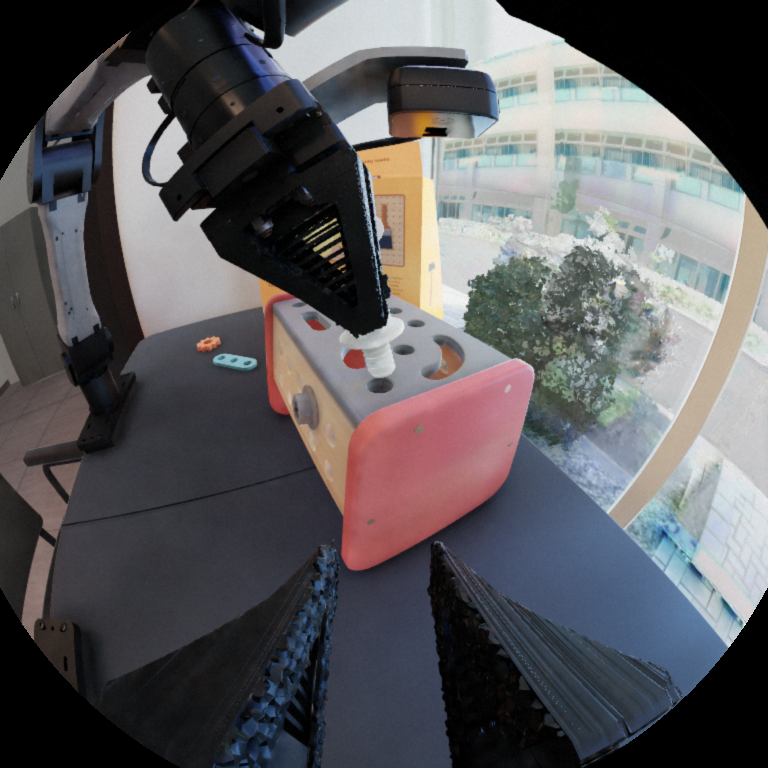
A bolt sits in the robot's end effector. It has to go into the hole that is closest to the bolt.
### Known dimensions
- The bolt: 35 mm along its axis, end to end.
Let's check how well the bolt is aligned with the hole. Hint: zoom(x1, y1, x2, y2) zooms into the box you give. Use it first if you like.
zoom(330, 320, 450, 440)
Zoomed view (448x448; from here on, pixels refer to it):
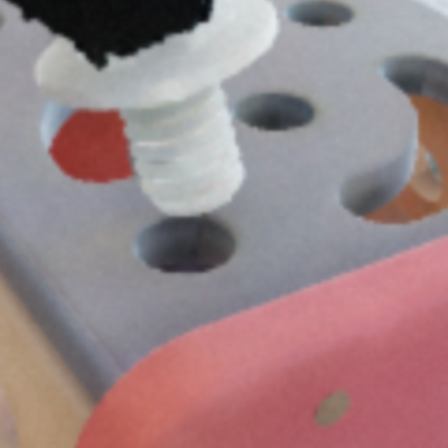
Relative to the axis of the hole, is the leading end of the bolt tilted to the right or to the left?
Right
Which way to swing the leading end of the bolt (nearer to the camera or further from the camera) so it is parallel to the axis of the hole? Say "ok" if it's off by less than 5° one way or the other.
ok
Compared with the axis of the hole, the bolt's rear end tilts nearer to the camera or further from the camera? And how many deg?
Further, 2°
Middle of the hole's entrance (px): (185, 243)
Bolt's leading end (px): (199, 195)
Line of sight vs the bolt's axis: 61°
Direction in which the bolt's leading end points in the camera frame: [0.23, 0.83, 0.51]
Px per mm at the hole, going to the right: 6.5
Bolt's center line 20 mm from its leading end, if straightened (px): (200, 71)
